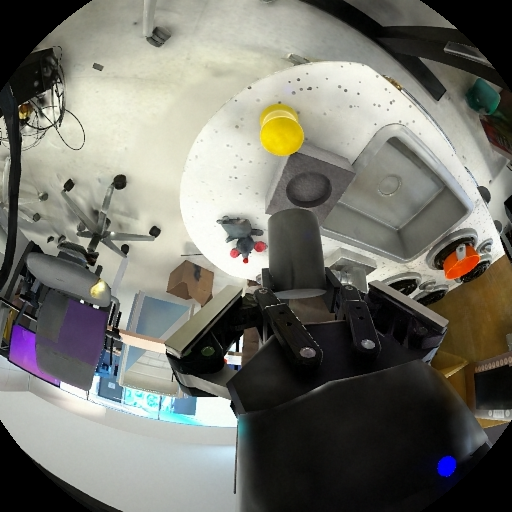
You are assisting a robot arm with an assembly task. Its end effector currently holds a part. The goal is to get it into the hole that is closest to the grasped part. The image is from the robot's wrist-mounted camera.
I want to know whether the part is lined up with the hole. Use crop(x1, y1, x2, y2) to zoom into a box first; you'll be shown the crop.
crop(190, 100, 400, 310)
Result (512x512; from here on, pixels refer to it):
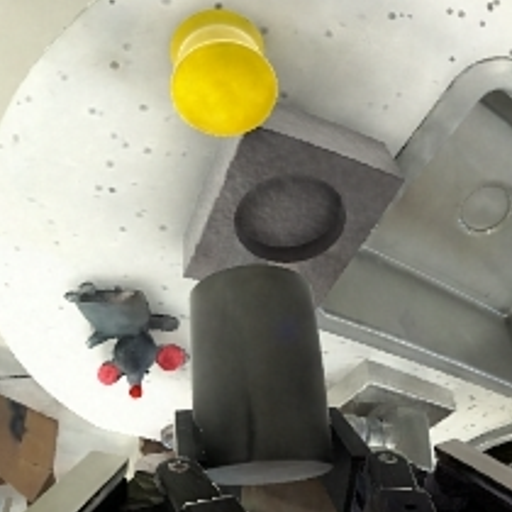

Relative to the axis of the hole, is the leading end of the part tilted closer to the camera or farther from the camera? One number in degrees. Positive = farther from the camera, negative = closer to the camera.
-14

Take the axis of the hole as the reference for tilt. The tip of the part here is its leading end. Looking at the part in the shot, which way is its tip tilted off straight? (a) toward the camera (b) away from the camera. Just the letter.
a

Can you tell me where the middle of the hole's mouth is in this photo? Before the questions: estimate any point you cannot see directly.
x=290, y=221

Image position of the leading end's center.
x=250, y=296

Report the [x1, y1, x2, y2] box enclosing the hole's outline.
[234, 174, 346, 262]

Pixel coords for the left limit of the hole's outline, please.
x=234, y=229

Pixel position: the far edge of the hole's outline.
x=295, y=262

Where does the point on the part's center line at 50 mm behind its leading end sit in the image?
x=262, y=437

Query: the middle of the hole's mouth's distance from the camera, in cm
20.9 cm

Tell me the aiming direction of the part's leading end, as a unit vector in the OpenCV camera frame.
[-0.01, -0.94, 0.35]

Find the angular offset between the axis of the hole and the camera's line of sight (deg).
39 deg

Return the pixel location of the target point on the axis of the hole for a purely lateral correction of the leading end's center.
x=305, y=292

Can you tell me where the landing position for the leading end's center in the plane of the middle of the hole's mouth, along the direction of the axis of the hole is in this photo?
x=242, y=226
